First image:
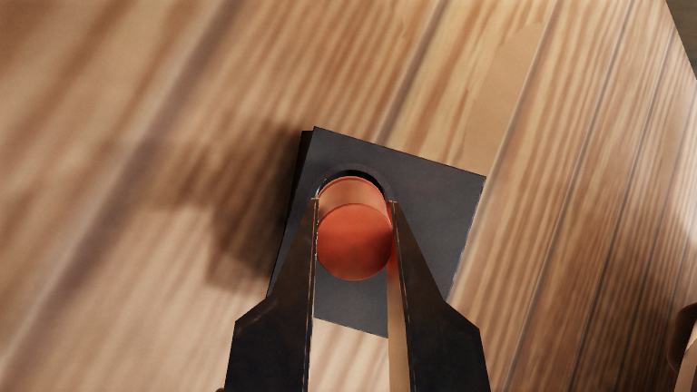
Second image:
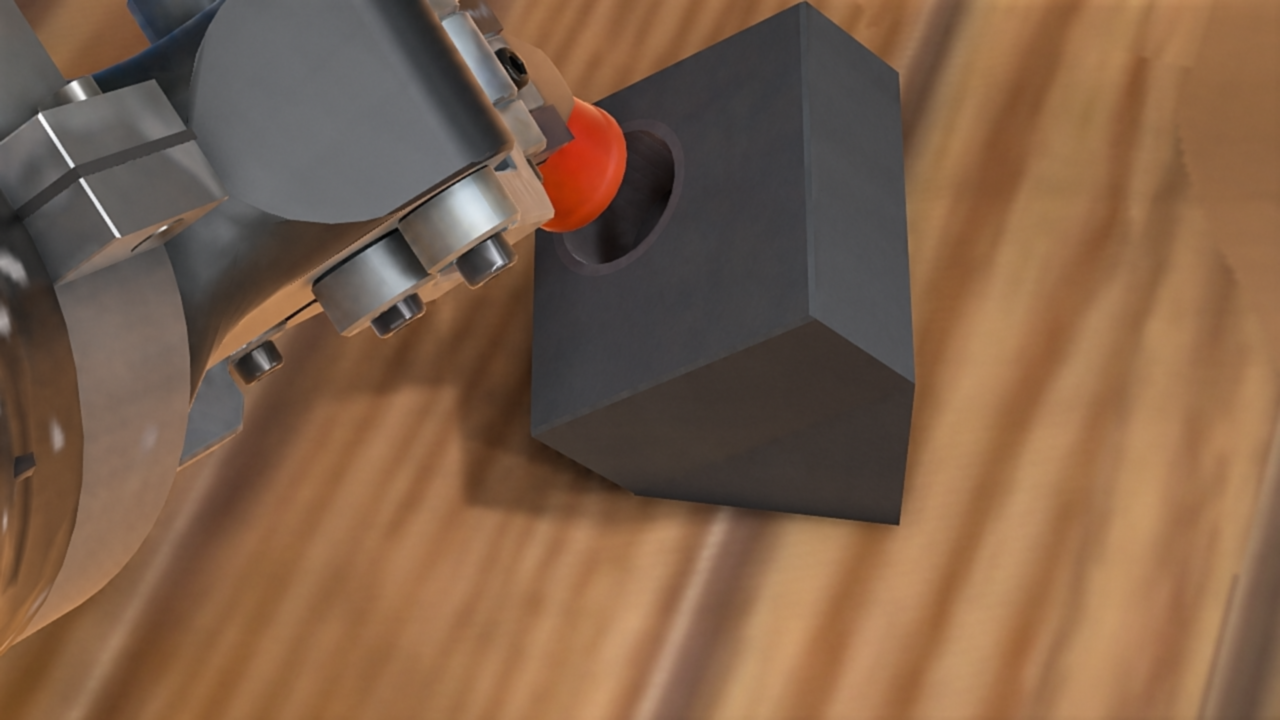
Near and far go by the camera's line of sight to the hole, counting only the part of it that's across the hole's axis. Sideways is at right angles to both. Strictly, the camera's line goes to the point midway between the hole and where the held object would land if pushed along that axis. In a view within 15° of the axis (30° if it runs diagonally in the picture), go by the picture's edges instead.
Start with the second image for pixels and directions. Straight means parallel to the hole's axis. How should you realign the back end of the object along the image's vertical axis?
Tilt it up
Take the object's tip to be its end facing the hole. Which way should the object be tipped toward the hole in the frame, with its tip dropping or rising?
dropping
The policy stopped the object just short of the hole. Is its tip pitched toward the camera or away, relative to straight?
Its tip is pitched away from the camera.
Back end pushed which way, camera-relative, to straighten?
Away from the camera.
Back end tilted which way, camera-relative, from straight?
Toward the camera.
